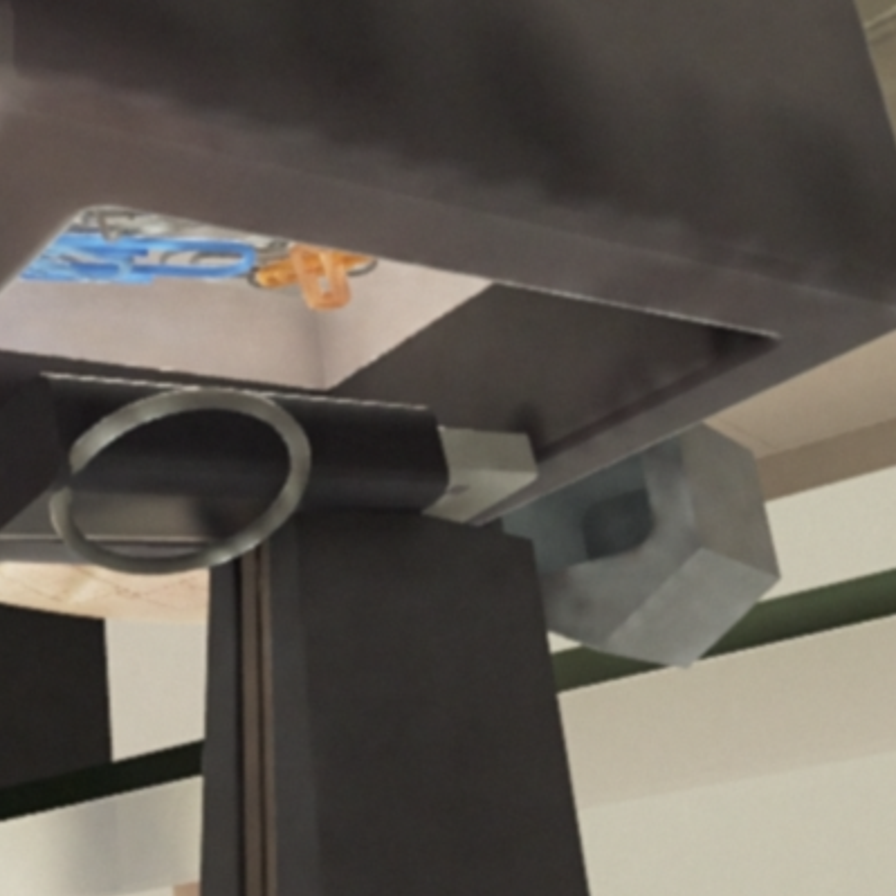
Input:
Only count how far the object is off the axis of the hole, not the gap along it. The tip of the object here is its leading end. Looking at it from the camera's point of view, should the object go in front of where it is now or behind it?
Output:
behind
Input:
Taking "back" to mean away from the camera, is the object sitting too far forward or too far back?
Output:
too far forward
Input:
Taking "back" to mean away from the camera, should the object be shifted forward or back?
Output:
back
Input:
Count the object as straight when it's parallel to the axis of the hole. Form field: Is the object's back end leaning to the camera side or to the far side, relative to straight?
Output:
The back end leans 15° to the far side.
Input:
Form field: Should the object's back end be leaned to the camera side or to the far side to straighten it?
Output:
The back end should be leaned 15° to the camera side.
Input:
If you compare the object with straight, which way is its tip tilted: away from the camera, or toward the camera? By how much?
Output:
Toward the camera, 15 degrees
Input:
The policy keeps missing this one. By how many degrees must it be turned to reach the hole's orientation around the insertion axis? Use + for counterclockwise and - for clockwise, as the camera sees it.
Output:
-6°
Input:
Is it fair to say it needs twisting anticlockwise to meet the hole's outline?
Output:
No
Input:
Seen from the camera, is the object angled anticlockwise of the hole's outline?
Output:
Yes
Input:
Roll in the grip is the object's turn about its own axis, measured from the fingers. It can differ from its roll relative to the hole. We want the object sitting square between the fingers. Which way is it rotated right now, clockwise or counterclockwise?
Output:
Right now it's rotated counterclockwise, by 2°.
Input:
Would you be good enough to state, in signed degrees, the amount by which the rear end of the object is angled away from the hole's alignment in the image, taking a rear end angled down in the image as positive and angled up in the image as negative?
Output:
+13°
